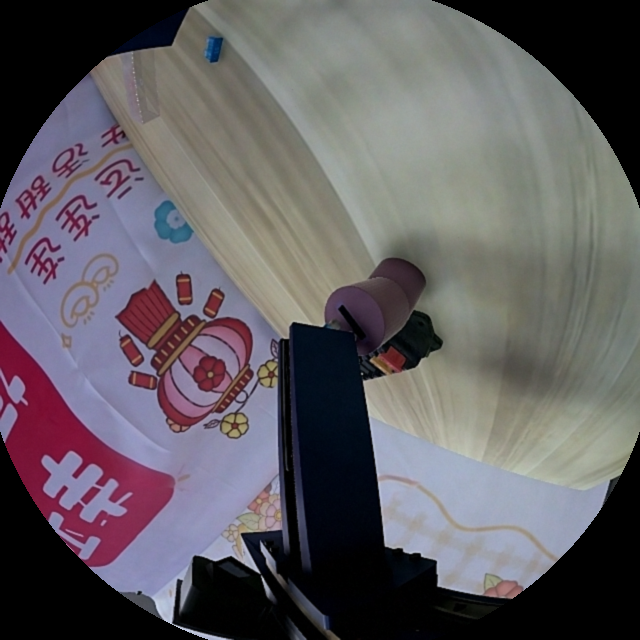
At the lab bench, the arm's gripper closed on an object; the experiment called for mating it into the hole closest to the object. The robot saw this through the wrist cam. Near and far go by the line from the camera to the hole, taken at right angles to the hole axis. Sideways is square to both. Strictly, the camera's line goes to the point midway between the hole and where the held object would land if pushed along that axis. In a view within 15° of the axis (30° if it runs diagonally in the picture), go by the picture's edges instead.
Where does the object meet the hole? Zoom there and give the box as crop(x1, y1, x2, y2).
crop(310, 270, 410, 370)
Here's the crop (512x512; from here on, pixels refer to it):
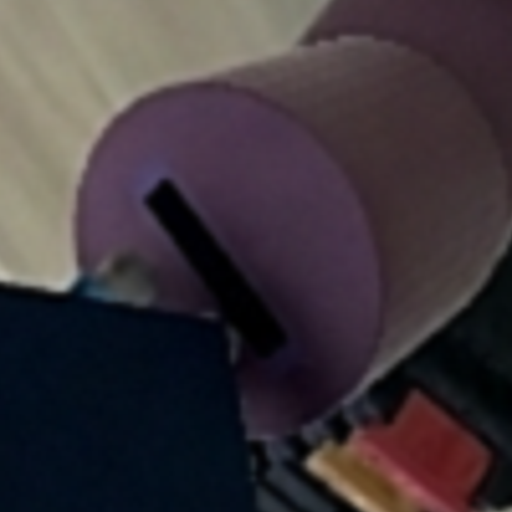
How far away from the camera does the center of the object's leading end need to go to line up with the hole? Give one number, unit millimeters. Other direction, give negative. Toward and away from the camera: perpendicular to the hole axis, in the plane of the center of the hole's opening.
-2.5
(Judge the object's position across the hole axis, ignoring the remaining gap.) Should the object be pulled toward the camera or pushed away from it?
pulled
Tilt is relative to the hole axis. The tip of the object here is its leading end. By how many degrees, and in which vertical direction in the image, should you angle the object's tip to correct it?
22° down
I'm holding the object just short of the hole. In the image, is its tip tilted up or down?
Up
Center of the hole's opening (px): [214, 268]
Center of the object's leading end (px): [183, 291]
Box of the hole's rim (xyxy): [142, 174, 290, 361]
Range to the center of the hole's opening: 10.7 cm
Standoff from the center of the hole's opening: 2.4 mm
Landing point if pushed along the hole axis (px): [198, 283]
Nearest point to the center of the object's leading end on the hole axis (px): [199, 275]
